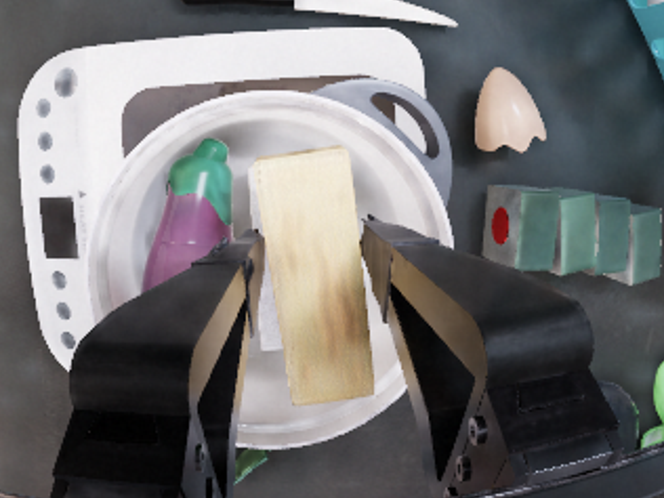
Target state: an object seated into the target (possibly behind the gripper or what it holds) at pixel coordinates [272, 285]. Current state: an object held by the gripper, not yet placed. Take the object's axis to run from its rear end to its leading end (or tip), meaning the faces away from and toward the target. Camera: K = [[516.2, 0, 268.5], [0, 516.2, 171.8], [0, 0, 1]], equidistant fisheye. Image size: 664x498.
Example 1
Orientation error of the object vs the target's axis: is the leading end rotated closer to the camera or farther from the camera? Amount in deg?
Closer, 4°
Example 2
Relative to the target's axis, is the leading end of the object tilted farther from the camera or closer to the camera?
Closer
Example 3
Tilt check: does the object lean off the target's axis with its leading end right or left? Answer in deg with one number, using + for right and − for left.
5
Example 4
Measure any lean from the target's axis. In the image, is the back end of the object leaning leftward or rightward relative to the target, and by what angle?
Leftward, 5°
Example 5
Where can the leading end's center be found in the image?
[317, 277]
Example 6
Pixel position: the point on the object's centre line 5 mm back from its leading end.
[318, 284]
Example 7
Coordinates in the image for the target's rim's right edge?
[447, 232]
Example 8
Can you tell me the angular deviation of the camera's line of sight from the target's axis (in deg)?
16°
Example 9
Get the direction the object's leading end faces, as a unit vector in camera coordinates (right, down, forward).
[0.04, -0.15, 0.99]
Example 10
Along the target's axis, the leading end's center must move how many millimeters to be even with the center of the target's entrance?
5 mm
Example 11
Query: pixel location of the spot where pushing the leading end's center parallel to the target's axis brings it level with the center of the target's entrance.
[315, 273]
